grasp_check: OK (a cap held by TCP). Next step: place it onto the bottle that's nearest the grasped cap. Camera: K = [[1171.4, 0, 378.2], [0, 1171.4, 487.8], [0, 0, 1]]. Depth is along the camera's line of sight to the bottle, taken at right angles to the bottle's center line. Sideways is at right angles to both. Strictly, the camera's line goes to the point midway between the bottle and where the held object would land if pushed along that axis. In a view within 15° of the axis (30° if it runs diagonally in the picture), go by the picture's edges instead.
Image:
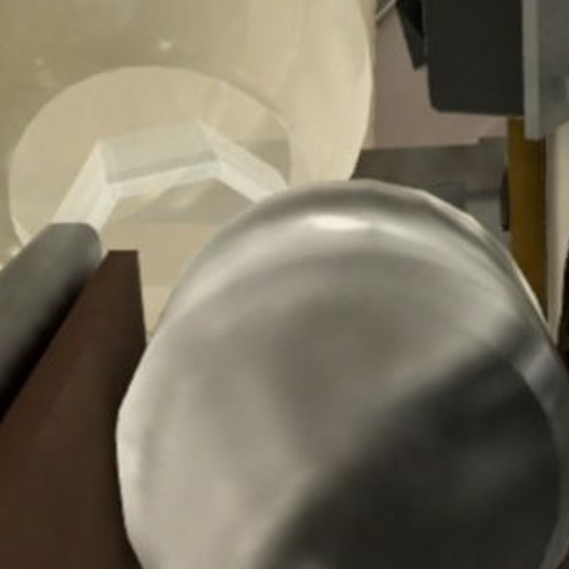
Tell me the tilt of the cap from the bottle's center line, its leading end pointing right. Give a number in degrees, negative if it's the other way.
12.2
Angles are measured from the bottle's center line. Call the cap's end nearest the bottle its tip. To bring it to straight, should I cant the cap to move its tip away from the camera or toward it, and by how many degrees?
Tip toward the camera, 6.4°
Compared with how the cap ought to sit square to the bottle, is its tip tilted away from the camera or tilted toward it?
Away from the camera
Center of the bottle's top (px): (196, 298)
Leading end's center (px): (352, 375)
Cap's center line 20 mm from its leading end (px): (351, 499)
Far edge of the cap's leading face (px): (418, 532)
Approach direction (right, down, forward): [-0.25, -0.48, 0.84]
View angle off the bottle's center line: 20.7°
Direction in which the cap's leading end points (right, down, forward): [-0.02, -0.47, 0.88]
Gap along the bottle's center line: 20 mm
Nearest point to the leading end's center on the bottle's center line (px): (229, 388)
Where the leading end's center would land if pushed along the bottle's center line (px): (300, 288)
